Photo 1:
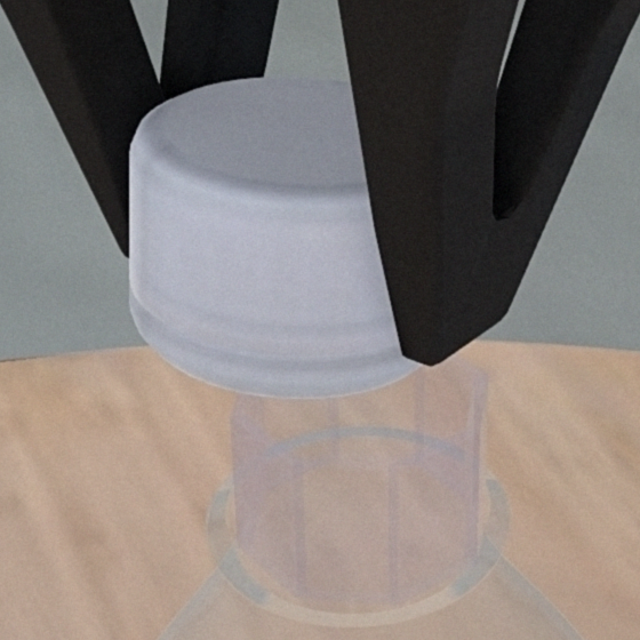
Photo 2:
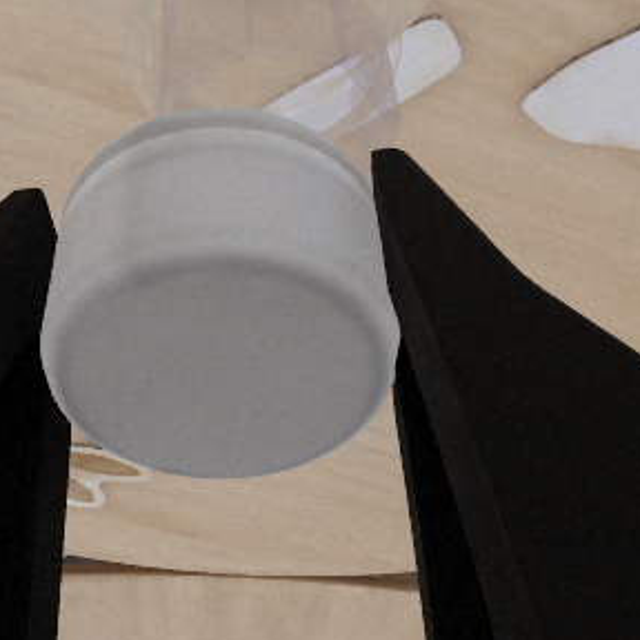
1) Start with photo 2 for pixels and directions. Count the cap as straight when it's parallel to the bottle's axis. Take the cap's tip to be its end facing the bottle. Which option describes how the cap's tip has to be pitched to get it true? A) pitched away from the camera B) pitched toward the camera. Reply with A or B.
B
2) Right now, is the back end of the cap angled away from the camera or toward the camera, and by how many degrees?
Toward the camera, 7 degrees
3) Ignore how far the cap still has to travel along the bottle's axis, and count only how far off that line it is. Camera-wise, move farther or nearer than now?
Nearer
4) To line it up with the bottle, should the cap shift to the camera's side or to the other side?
the camera's side
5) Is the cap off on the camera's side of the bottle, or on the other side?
the other side
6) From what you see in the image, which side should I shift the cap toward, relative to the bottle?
The right
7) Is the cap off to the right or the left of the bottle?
It's off to the left.
